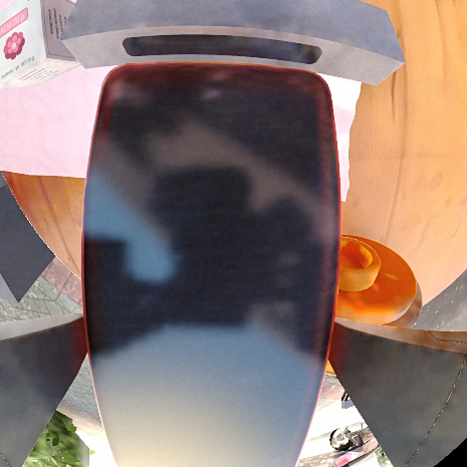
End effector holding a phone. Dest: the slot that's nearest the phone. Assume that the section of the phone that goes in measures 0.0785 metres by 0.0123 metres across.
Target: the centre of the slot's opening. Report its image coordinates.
(223, 45)
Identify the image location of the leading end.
(218, 67)
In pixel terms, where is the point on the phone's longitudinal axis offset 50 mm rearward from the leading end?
(212, 216)
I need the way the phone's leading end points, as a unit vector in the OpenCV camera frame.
[0.03, -0.99, 0.16]
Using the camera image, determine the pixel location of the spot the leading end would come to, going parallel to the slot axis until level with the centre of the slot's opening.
(219, 37)
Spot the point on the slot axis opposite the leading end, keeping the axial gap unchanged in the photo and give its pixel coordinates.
(222, 74)
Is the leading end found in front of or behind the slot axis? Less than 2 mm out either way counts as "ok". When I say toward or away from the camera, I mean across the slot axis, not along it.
in front
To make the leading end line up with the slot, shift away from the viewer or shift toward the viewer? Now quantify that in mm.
away, 5.2 mm
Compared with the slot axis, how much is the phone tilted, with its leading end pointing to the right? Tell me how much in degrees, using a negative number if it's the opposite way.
0
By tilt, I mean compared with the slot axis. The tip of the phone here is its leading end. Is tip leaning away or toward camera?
away
